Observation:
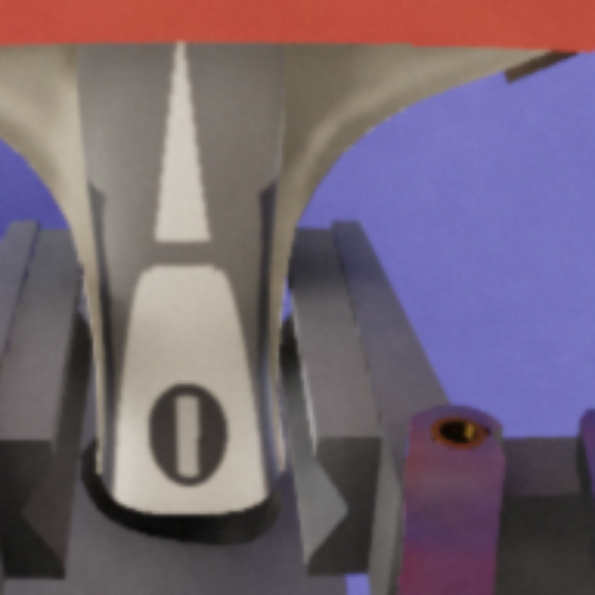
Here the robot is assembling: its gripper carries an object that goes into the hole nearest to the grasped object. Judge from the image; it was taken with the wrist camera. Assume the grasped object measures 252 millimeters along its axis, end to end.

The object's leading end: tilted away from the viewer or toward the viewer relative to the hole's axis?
Away
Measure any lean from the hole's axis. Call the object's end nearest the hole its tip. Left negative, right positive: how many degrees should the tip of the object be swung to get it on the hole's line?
-12°
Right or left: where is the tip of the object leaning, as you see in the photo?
right
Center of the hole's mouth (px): [182, 481]
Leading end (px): [190, 460]
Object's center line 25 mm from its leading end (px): [187, 382]
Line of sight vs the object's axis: 32°
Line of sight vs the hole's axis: 41°
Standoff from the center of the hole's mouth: 6.4 mm
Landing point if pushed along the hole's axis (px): [181, 481]
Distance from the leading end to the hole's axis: 0.1 mm
